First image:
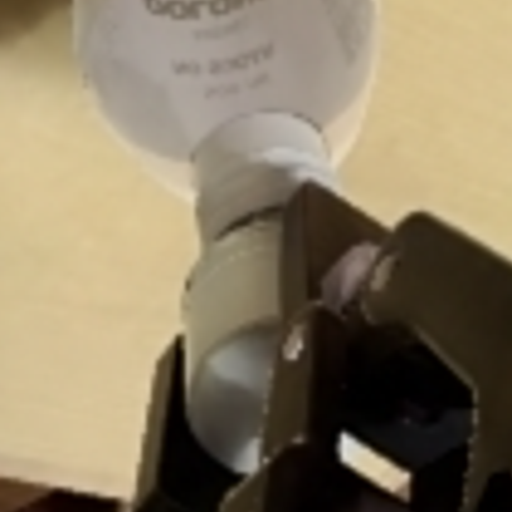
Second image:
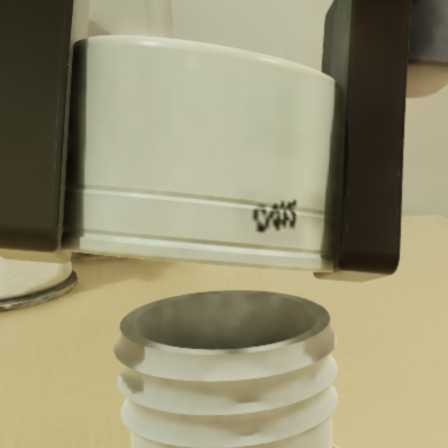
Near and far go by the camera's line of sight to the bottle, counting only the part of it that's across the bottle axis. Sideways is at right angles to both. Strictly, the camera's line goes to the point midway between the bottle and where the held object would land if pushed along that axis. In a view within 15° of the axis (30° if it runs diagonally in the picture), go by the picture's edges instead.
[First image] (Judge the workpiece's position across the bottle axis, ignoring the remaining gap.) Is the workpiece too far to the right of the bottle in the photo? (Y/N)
N

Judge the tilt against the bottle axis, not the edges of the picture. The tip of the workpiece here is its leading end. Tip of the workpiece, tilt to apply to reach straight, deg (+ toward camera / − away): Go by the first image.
15°

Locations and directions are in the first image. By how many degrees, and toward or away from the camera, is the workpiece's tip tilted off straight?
15 degrees, away from the camera.

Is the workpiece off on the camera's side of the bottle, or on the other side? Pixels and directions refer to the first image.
the other side

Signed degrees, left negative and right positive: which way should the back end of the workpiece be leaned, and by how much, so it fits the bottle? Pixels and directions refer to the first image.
+4°

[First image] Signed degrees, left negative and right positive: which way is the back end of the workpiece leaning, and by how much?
-4°

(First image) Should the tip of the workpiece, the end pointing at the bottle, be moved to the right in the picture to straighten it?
No
